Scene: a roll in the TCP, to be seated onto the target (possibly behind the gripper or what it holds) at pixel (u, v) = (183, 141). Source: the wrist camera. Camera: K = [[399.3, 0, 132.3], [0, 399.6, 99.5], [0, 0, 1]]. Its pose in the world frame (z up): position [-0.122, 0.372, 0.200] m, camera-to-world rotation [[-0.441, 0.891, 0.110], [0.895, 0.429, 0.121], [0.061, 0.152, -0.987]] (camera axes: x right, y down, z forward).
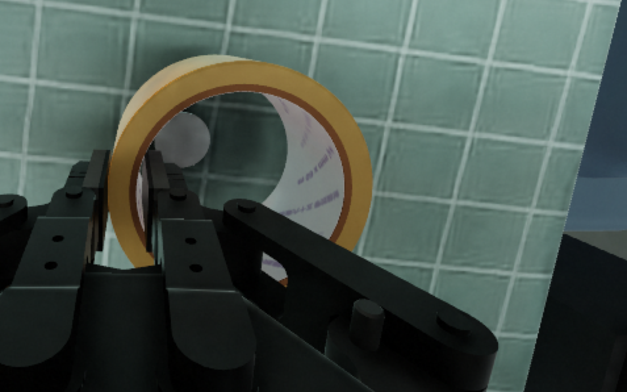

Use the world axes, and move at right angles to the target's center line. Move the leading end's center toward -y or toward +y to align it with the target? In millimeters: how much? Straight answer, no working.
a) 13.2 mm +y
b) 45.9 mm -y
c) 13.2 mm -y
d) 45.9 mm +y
c
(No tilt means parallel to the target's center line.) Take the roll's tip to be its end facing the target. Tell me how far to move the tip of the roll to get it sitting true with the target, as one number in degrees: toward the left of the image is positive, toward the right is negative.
4.1°
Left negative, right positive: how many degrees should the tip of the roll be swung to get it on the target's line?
-4.1°
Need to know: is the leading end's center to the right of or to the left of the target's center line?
Right
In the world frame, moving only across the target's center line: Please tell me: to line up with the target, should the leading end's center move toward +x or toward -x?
+x
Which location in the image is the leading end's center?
[211, 151]
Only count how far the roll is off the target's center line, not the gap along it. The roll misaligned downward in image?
Yes
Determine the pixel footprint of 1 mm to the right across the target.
2.0
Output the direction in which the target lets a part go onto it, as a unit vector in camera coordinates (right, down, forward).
[-0.06, -0.15, 0.99]
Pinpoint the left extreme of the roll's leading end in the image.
[115, 151]
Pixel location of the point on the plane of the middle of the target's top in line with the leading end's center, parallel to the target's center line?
[208, 147]
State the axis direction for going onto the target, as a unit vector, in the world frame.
[0.00, 0.00, -1.00]
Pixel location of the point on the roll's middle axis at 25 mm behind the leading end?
[222, 168]
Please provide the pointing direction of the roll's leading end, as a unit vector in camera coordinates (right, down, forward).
[0.01, -0.15, 0.99]
